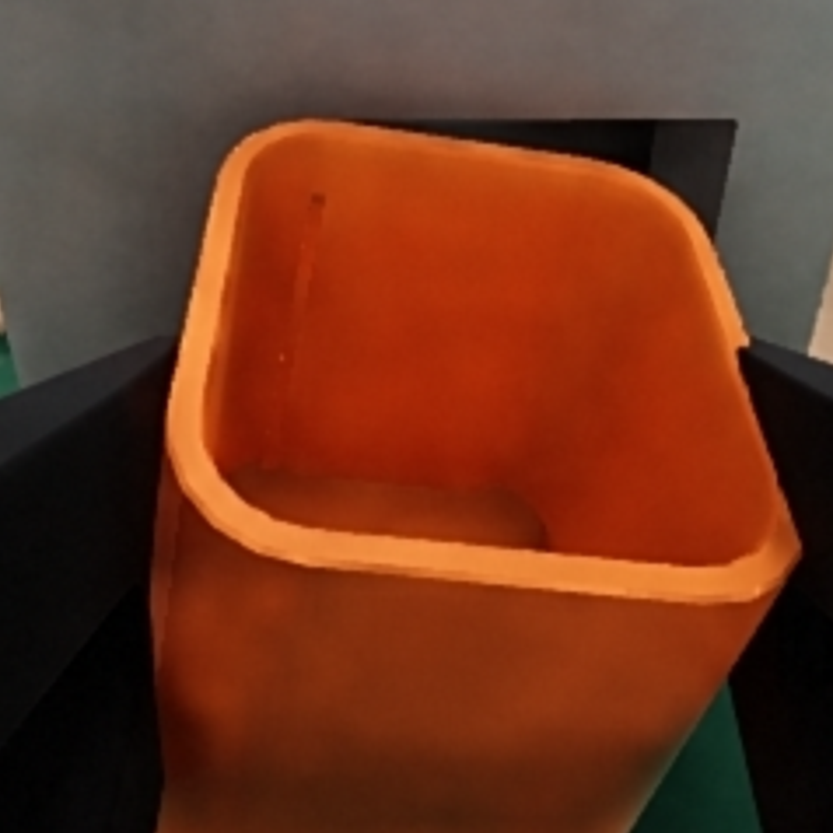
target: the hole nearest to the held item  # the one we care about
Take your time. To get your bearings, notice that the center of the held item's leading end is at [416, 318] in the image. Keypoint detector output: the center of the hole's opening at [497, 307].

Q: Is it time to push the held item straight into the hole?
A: Not yet. Turn the held item 11° counterclockwise, as seen from its tail end. Shift the held item 6.4 mm right and 1.7 mm away from the camera. Then guide it straight in.

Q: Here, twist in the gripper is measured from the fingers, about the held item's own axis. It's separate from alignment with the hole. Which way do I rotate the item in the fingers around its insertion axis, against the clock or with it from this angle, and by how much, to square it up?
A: Against the clock, 11°

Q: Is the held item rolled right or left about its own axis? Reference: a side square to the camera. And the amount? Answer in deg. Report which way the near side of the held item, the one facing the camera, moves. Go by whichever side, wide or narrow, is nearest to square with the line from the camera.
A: right, 13°

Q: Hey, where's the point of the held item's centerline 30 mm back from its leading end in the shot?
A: [430, 739]

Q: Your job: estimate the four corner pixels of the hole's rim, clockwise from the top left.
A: [276, 121], [738, 118], [674, 456], [300, 460]

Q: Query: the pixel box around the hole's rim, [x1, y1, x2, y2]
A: [276, 118, 738, 460]

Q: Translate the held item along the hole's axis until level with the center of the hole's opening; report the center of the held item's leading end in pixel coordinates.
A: [416, 296]
